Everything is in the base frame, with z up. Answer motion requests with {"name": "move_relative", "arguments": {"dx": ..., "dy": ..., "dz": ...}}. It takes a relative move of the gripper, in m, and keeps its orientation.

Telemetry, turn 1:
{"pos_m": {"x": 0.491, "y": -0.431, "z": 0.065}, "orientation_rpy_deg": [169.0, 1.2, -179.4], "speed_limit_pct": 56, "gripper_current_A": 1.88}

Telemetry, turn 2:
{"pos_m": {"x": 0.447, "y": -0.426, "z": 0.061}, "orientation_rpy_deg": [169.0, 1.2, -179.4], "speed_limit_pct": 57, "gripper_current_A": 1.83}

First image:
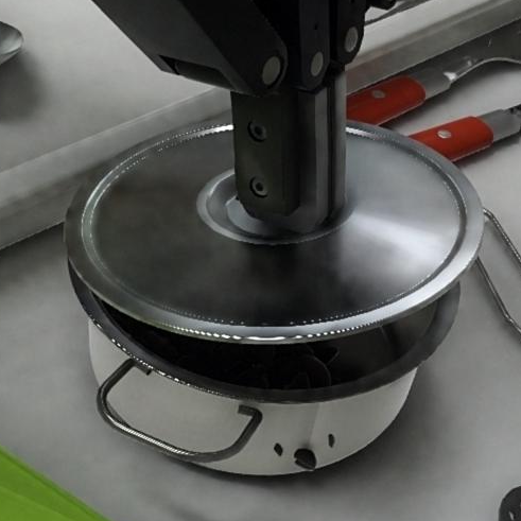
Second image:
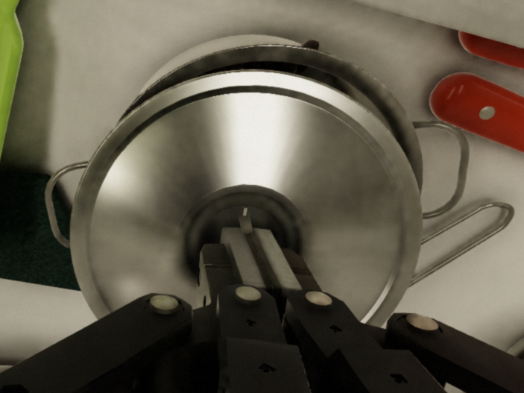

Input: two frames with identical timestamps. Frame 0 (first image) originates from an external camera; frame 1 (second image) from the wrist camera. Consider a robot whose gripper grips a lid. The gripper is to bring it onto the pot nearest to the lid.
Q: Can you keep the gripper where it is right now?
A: {"name": "move_relative", "arguments": {"dx": 0.000, "dy": 0.000, "dz": 0.000}}
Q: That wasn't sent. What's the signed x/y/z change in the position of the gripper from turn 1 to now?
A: {"x": -0.044, "y": 0.005, "z": -0.004}
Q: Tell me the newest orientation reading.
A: [169.0, 1.2, -179.4]
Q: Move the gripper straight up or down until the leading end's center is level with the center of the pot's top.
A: {"name": "move_relative", "arguments": {"dx": 0.000, "dy": 0.000, "dz": -0.018}}
